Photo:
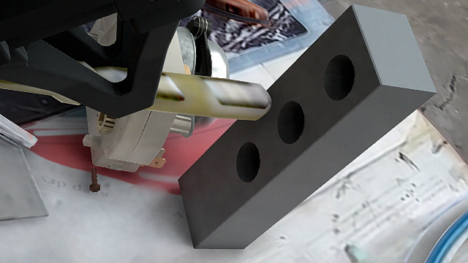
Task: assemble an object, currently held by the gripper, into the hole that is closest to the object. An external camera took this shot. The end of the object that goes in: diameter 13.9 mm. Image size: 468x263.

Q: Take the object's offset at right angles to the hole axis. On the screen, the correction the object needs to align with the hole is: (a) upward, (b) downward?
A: (b) downward

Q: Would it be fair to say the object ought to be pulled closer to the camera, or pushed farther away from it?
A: pulled

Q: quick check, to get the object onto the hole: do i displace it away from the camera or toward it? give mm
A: toward the camera, 6.9 mm

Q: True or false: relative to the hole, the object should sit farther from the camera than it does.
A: False
